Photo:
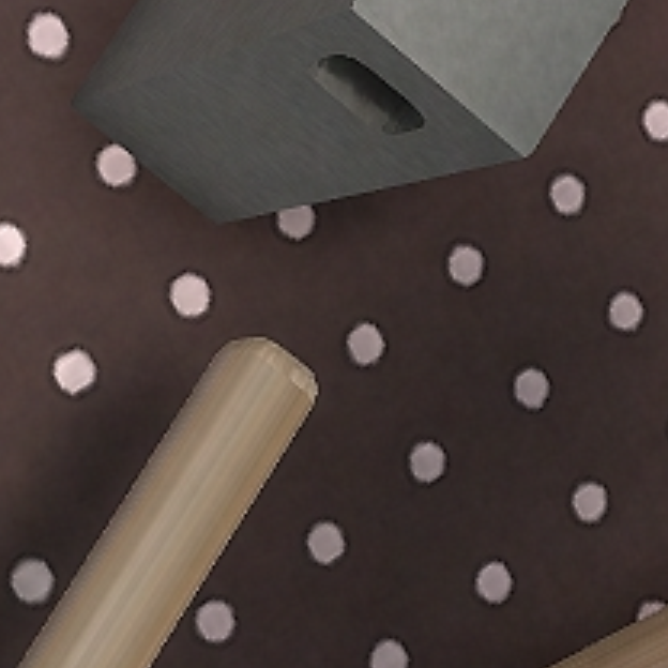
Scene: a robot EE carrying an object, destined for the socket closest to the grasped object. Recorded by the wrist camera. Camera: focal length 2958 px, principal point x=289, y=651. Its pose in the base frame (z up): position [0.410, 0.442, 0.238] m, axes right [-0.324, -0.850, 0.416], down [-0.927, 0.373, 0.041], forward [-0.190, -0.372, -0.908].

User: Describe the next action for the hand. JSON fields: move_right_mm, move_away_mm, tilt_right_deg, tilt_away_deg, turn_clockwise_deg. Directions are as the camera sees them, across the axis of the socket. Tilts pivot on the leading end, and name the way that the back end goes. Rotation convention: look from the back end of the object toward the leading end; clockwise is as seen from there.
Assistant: {"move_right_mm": -4.6, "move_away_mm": 8.1, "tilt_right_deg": 0, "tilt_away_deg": 0, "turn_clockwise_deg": 0}
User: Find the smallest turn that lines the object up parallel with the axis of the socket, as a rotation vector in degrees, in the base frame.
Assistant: [0, 0, 0]
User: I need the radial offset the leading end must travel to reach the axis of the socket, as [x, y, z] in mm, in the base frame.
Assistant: [1.6, 1.1, -9.1]
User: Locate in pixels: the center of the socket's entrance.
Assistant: x=366, y=95
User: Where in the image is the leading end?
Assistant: x=279, y=355
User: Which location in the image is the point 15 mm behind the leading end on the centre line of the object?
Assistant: x=162, y=541
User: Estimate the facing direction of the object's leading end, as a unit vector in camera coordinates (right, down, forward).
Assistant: [0.51, -0.84, 0.20]
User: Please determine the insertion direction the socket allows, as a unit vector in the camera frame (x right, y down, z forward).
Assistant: [0.52, -0.83, 0.20]
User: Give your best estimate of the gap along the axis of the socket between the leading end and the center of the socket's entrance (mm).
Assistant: 22
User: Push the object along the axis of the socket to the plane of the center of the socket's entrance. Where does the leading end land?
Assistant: x=445, y=94
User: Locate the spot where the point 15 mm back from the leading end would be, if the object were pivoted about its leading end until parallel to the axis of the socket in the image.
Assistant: x=161, y=540
